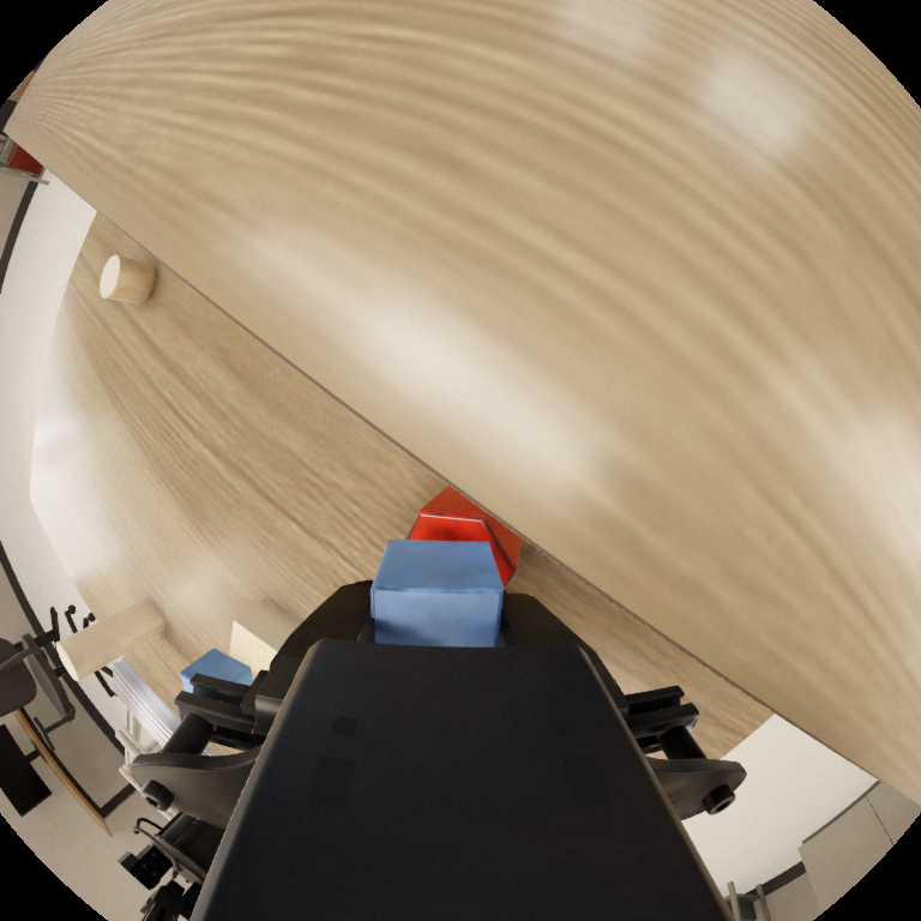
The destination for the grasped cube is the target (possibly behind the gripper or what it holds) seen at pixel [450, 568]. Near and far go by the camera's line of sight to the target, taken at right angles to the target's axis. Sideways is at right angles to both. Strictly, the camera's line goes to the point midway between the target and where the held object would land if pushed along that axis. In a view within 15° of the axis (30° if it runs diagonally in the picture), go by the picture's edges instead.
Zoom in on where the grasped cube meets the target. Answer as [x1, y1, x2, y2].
[340, 430, 600, 690]
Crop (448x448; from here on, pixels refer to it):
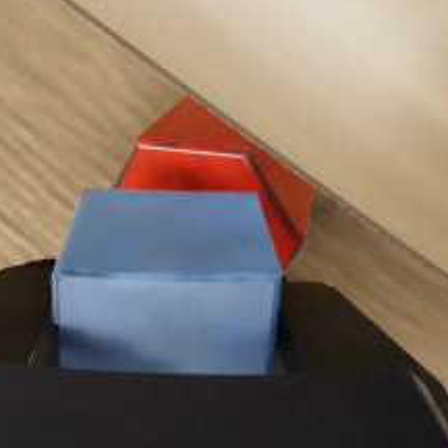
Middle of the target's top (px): (190, 239)
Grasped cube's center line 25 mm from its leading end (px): (165, 356)
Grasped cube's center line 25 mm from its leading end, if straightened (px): (117, 351)
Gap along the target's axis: 18 mm

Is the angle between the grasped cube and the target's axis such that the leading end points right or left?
Left

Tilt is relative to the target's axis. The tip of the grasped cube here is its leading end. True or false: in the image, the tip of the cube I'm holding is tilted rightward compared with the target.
False
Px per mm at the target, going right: 5.3
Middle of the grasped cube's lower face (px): (165, 272)
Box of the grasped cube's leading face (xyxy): [80, 185, 256, 348]
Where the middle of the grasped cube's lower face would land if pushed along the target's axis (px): (190, 231)
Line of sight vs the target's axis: 27 deg

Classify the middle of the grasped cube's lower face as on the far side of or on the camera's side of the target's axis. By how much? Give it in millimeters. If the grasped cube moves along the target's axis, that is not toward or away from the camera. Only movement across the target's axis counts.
Camera's side, 2 mm
